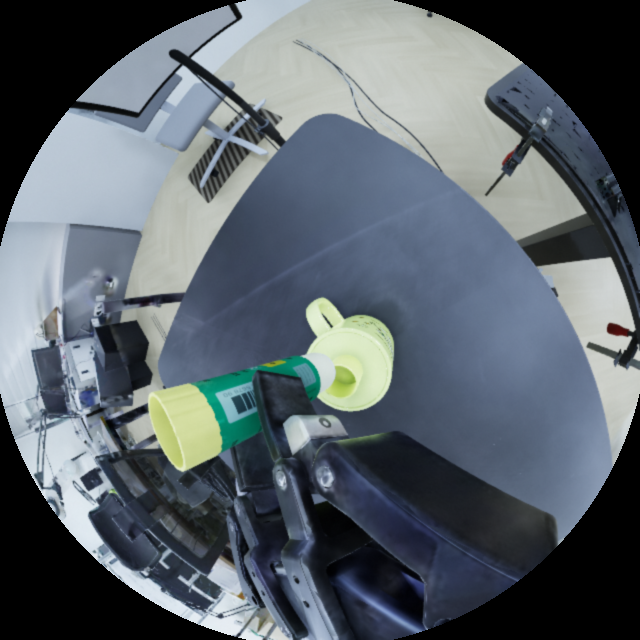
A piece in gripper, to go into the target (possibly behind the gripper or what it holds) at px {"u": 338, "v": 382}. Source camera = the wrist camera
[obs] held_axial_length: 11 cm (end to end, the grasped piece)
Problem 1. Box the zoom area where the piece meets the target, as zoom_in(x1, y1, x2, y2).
zoom_in(180, 280, 410, 510)
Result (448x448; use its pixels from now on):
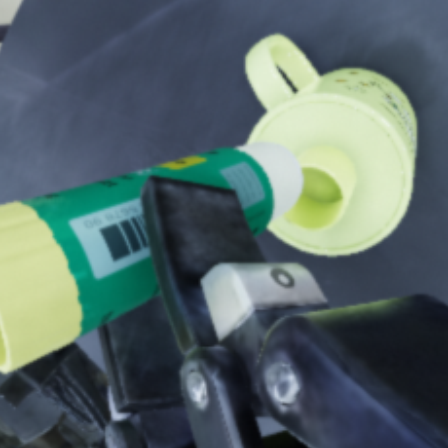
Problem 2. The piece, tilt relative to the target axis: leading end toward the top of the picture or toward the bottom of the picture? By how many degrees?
Down, 4°
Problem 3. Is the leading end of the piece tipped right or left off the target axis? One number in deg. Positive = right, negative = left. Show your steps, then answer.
Leading end at [272, 176]
50 mm back along its center line: [178, 218]
If it were straight, that would be at [208, 238]
The difference has a component of 32.3 px left
At about 3.44 px/mm, that's 32.3 / 3.44 = 9.4 mm
Its back end leans asin(9.4 / 50) = 11° that way, so its leading end points right
Answer: 11
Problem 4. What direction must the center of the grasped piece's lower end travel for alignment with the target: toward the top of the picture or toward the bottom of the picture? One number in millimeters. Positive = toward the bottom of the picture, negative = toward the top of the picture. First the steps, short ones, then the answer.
Leading end at [272, 176], target at [309, 198]
Gap along the axis ≈ 23.7 mm
Pushed straight in, it lands at [291, 156]
Its miss has a component of 39.8 px toward the top of the picture
Scale that way ≈ 2.28 px/mm
Offset = 39.8 / 2.28 = 17.5 mm
Answer: 17.5
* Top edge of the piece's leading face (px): [273, 142]
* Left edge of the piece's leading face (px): [243, 170]
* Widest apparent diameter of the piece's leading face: 69 px
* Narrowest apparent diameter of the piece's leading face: 58 px
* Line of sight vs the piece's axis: 33°
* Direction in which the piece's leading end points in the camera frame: [0.50, -0.04, 0.87]
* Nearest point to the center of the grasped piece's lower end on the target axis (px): [293, 223]
